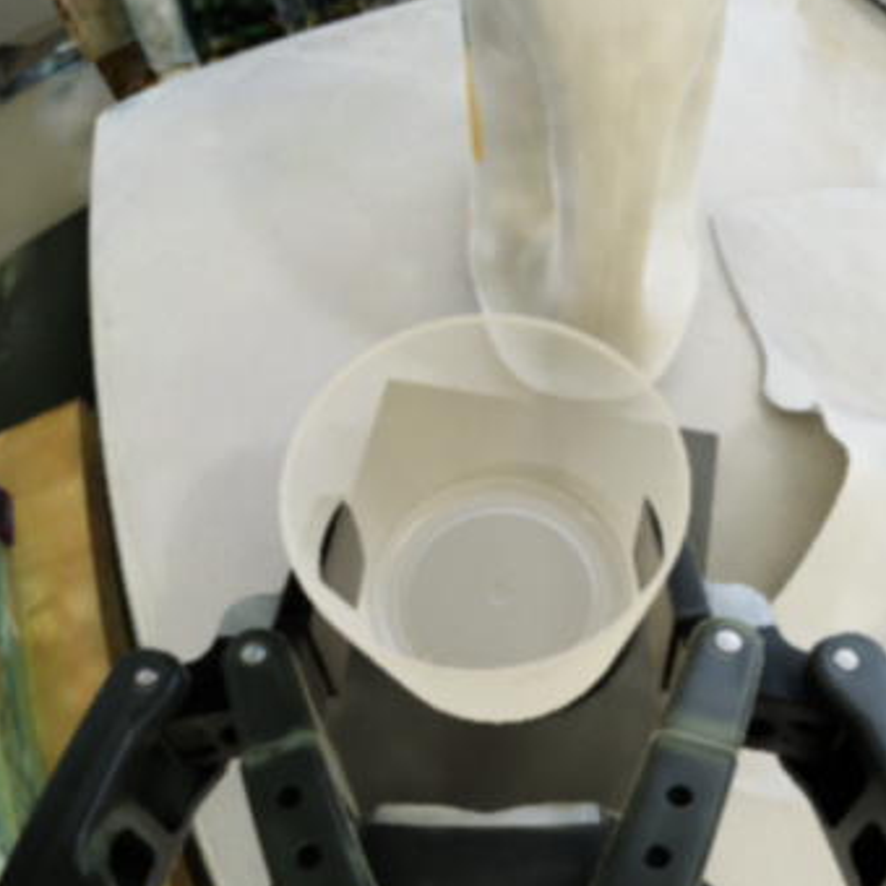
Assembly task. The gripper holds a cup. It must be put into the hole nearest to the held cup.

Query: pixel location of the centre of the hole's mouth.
(514, 585)

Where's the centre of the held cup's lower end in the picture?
(499, 596)

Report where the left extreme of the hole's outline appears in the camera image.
(381, 584)

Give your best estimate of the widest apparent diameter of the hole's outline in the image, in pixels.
266 px

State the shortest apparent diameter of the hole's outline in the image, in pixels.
256 px

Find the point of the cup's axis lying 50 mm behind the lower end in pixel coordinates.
(485, 498)

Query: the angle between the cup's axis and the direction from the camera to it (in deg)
19°

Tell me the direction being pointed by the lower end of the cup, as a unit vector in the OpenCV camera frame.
[0.03, 0.51, 0.86]

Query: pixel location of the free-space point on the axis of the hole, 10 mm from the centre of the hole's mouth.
(513, 575)

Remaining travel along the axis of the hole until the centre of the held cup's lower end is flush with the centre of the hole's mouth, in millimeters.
Can't tell exactly when looking along the axis: roughly 0 to 13 mm. A look from the side would help.

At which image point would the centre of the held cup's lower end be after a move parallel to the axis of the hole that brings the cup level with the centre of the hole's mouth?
(500, 602)

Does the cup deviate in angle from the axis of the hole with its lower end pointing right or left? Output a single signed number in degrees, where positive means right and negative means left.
0

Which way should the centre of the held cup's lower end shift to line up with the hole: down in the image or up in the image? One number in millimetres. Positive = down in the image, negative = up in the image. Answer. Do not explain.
-4

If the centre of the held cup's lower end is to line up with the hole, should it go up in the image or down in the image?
Up

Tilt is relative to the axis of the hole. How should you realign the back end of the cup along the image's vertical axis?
Tilt it down

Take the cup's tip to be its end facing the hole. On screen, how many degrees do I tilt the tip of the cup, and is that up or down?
6°, up
